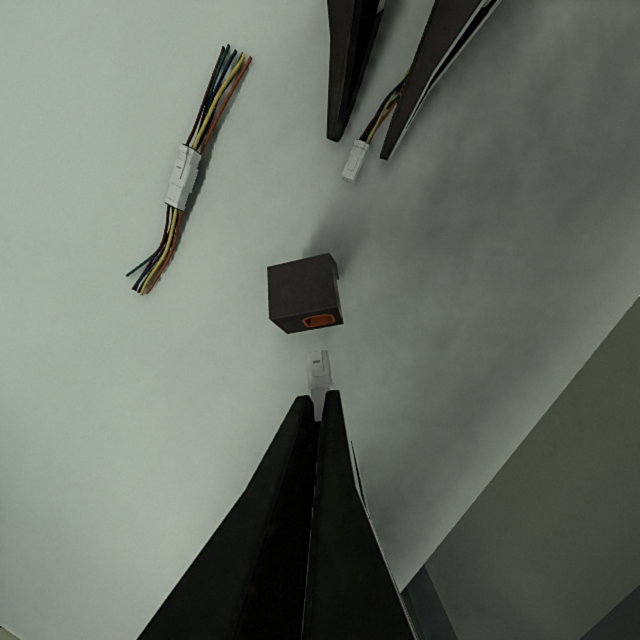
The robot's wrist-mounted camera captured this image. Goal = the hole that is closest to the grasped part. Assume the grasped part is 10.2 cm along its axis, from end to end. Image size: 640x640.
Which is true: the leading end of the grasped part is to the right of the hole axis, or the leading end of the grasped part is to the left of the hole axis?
left
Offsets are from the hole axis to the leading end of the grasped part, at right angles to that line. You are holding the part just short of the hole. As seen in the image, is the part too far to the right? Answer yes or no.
No
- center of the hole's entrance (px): (319,321)
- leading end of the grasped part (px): (317,353)
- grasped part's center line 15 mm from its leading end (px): (321,389)
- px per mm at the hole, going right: 2.2
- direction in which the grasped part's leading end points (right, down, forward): [-0.11, -0.93, 0.34]
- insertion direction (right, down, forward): [-0.11, -0.93, 0.36]
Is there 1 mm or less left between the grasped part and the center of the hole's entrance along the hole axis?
no
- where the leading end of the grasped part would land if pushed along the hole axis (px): (314,321)
